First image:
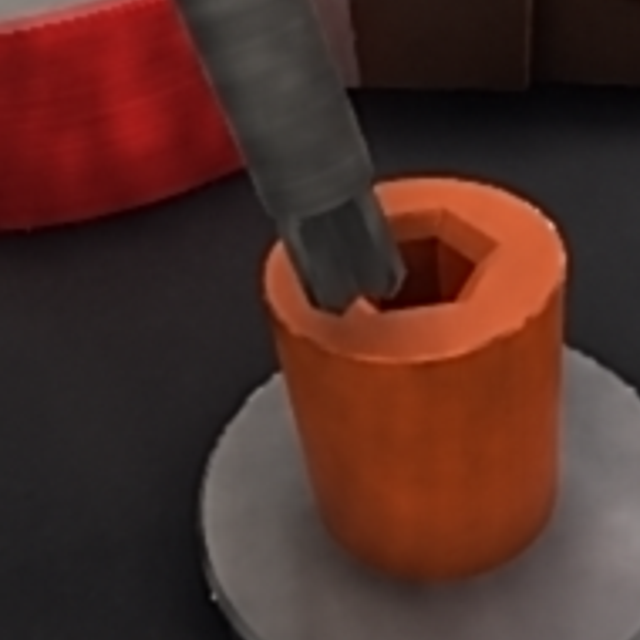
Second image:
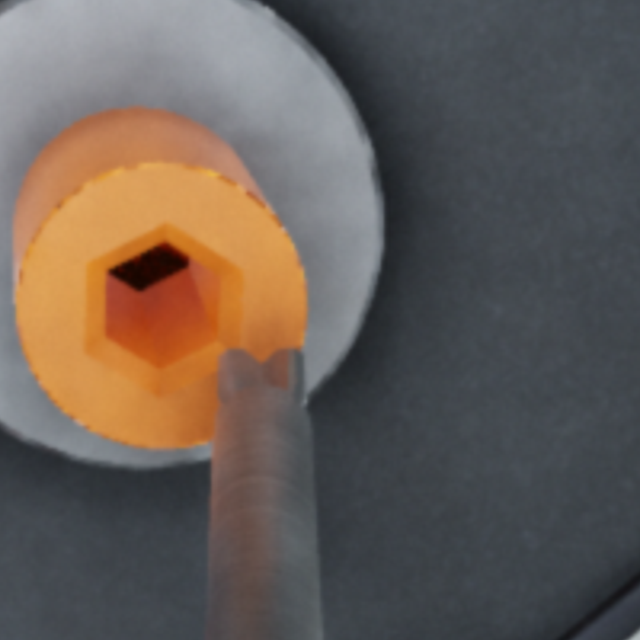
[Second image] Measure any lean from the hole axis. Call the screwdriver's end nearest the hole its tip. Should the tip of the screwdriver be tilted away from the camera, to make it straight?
Yes

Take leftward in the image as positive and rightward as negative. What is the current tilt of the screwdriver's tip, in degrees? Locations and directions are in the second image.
-11°

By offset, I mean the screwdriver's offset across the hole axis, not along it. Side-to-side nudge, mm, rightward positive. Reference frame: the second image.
-6.6 mm

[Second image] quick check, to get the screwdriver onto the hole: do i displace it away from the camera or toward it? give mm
toward the camera, 7.9 mm

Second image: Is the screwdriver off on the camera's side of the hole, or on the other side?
the other side
